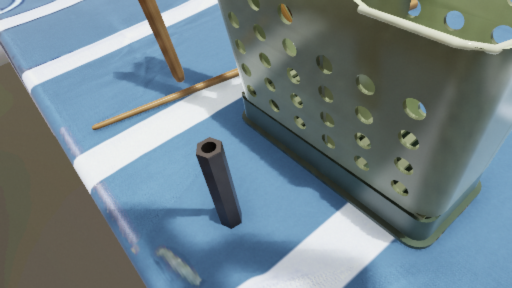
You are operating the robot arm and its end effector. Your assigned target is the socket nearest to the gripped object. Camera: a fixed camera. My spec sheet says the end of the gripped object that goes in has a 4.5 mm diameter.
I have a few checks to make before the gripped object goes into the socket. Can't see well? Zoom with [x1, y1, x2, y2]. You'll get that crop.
[70, 0, 300, 230]
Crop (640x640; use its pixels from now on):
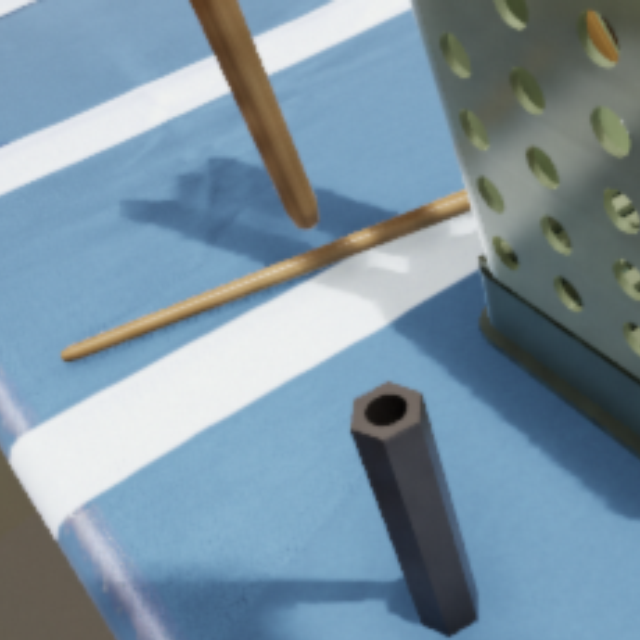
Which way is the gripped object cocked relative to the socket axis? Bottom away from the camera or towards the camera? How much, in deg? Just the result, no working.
2° away
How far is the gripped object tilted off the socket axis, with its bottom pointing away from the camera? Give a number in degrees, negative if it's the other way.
+2
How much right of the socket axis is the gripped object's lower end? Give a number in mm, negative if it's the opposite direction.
-1.9
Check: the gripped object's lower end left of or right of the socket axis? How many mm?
1.9 mm left
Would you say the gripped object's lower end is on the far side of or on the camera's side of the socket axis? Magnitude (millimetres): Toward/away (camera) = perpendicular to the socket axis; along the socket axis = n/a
0.5 mm to the camera's side
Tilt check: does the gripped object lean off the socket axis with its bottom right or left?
right
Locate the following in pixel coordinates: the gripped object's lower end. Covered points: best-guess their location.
(309, 224)
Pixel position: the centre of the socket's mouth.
(386, 410)
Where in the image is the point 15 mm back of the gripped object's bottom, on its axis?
(264, 119)
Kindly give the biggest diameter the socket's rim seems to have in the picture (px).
44
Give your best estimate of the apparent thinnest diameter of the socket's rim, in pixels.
30
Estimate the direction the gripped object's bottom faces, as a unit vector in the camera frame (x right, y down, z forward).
[0.17, 0.63, 0.76]
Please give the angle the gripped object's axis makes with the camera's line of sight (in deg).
54
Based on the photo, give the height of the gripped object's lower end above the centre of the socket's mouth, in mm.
34.3
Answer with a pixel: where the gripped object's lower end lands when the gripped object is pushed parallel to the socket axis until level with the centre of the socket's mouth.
(374, 416)
